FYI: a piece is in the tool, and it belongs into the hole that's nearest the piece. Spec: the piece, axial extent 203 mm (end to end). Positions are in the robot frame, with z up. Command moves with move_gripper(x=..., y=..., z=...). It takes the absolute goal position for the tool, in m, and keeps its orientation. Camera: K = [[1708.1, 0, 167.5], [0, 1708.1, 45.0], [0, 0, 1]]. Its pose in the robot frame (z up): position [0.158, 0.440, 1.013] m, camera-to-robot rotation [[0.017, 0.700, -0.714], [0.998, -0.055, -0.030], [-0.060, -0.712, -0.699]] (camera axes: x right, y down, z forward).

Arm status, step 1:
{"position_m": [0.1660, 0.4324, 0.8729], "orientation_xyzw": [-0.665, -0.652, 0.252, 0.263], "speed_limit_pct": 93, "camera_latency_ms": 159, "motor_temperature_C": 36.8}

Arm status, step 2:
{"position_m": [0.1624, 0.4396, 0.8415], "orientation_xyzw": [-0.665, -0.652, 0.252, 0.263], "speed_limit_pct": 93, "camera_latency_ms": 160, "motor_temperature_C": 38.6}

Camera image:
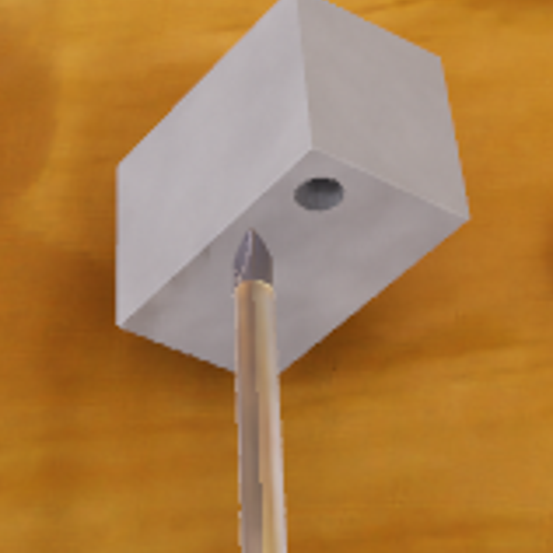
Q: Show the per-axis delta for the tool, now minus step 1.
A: [-0.0036, 0.0072, -0.0314]

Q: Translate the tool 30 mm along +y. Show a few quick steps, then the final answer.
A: Now at [0.1624, 0.4396, 0.8415]
Move by [0.0000, 0.0300, 0.0000]
x: 0.1624 + 0.0000 = 0.1624
y: 0.4396 + 0.0300 = 0.4696
z: 0.8415 + 0.0000 = 0.8415
Answer: move_gripper(x=0.1624, y=0.4696, z=0.8415)
